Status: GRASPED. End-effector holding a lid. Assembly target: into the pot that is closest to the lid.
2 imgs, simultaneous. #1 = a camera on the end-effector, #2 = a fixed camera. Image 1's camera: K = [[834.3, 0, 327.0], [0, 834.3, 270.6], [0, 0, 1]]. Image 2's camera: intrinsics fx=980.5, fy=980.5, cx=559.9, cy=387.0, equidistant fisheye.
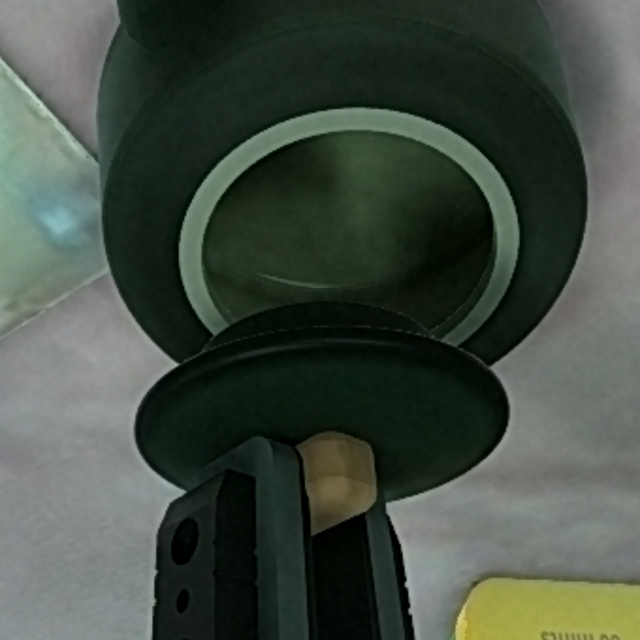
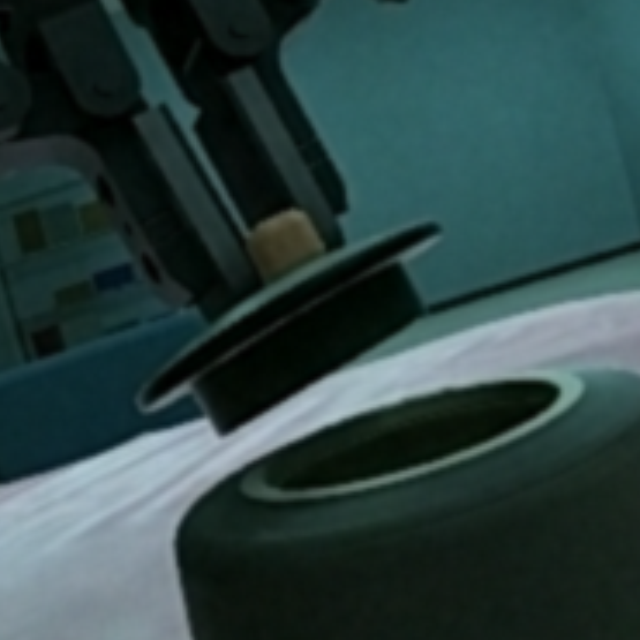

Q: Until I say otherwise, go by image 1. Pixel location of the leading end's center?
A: x=319, y=371

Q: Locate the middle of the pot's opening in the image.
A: x=350, y=263

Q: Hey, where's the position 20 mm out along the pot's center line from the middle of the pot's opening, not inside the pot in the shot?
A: x=361, y=341

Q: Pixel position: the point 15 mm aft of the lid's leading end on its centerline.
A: x=324, y=452

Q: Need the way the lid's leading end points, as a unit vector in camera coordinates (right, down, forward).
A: [-0.06, -0.79, 0.61]

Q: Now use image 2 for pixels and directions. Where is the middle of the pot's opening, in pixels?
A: x=409, y=429

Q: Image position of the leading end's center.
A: x=324, y=375

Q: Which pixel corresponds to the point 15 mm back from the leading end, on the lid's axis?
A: x=280, y=299

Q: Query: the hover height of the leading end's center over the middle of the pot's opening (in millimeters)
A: 11.0

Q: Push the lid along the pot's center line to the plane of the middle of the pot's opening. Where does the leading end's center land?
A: x=343, y=435

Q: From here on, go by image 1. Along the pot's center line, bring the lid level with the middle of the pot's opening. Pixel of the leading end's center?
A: x=316, y=328

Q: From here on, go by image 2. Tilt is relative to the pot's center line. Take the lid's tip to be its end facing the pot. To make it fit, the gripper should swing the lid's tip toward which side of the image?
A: Left

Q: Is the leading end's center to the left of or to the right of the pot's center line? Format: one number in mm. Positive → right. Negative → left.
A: -10.9

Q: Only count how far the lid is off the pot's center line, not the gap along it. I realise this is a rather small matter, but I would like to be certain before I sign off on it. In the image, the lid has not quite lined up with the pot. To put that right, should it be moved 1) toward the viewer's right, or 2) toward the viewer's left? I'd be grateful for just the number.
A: 1

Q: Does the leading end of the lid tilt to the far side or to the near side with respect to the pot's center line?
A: near side

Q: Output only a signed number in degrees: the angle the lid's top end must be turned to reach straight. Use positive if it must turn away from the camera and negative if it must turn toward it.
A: -6

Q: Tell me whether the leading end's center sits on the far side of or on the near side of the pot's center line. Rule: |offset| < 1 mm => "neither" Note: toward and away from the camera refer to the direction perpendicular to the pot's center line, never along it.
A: far side

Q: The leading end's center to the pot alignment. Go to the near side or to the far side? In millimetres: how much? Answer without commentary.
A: 11.3 mm to the near side
